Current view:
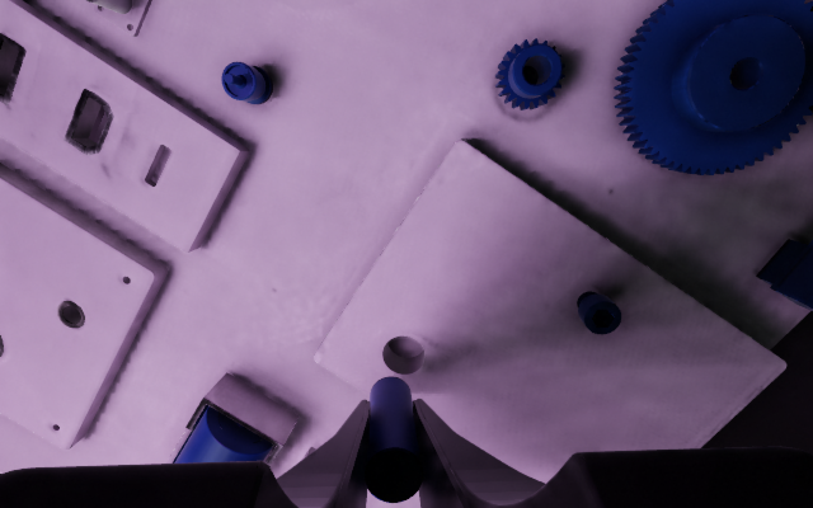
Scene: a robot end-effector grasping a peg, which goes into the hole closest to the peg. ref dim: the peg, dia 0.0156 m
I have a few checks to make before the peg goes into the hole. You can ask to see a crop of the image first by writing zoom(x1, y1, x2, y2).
zoom(250, 208, 550, 508)
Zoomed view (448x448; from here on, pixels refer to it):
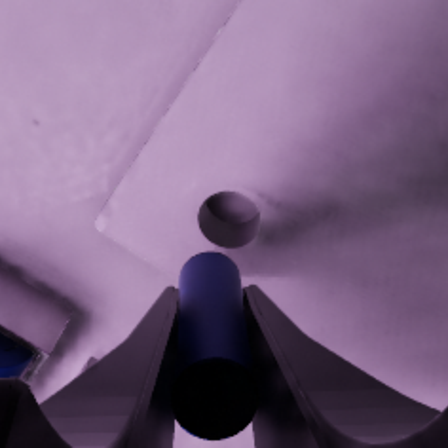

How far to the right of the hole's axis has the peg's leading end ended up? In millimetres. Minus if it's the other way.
-1.9

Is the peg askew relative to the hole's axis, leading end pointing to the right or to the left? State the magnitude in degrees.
6° left

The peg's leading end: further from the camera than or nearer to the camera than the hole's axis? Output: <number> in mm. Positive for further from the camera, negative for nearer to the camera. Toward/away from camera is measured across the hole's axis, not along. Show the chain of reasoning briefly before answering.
Leading end at [209, 280], hole at [229, 220]
Gap along the axis ≈ 15.2 mm
Pushed straight in, it lands at [216, 248]
Its miss has a component of 30.3 px further from the camera
Scale that way ≈ 3.28 px/mm
Offset = 30.3 / 3.28 = 9.2 mm
Final answer: +9.2

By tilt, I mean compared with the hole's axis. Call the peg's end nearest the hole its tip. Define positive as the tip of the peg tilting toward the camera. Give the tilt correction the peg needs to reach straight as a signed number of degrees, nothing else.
11

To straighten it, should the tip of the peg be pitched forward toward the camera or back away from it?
The tip should be pitched forward toward the camera.

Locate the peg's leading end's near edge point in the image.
[214, 250]

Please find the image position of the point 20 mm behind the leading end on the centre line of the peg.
[211, 319]

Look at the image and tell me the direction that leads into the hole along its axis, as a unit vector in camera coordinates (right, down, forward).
[0.09, -0.26, 0.96]

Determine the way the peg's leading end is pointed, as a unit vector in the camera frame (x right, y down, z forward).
[-0.06, -0.10, 0.99]

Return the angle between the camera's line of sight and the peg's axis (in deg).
24

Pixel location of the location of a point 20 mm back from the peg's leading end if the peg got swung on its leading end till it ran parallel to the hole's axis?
[198, 332]

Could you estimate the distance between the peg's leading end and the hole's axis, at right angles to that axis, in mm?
9.4
